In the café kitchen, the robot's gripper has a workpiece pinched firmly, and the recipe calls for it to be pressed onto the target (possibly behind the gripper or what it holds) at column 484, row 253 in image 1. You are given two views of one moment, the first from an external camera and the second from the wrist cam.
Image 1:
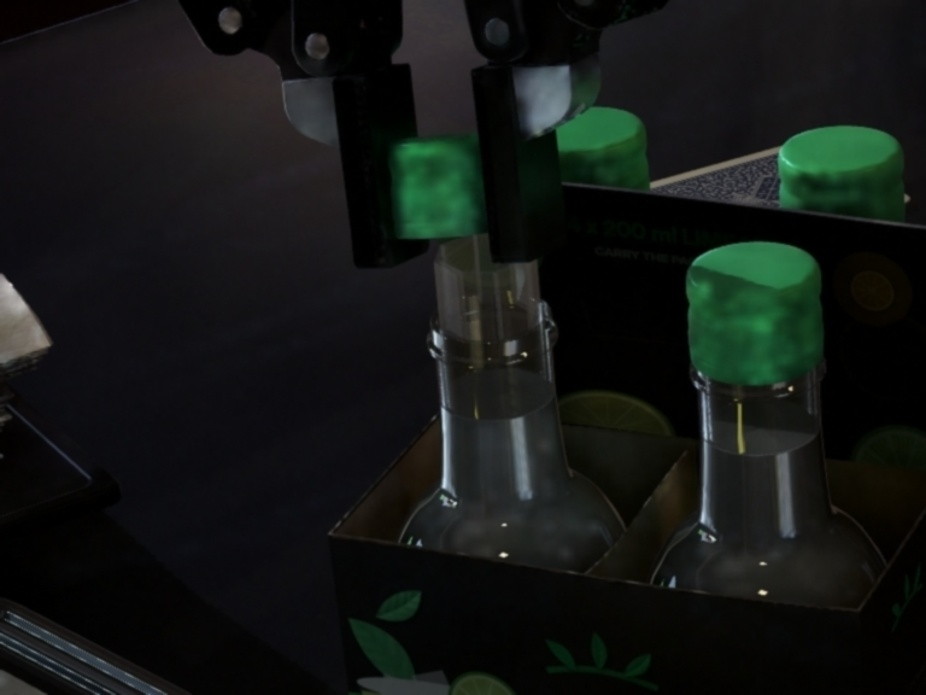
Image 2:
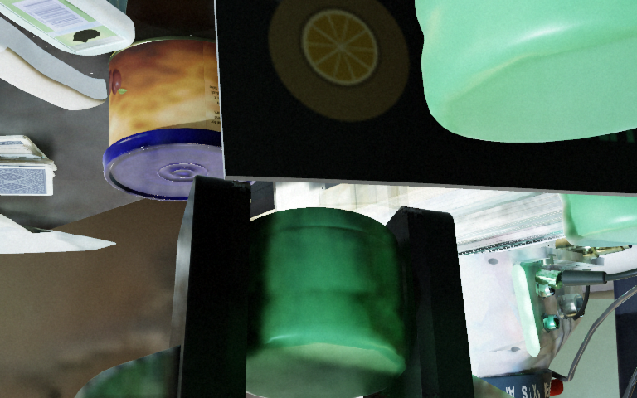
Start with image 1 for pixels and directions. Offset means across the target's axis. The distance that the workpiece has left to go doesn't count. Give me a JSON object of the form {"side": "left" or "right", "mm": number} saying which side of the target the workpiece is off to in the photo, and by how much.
{"side": "left", "mm": 4.5}
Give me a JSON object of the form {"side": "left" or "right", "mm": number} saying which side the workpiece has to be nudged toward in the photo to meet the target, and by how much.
{"side": "right", "mm": 4.5}
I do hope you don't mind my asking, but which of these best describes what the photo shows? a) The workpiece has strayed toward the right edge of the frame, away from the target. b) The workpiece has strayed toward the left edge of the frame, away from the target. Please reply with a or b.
b
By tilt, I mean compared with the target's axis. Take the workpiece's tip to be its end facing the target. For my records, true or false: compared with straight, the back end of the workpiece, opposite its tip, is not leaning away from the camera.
False
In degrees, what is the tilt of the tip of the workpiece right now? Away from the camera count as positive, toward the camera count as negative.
-20°
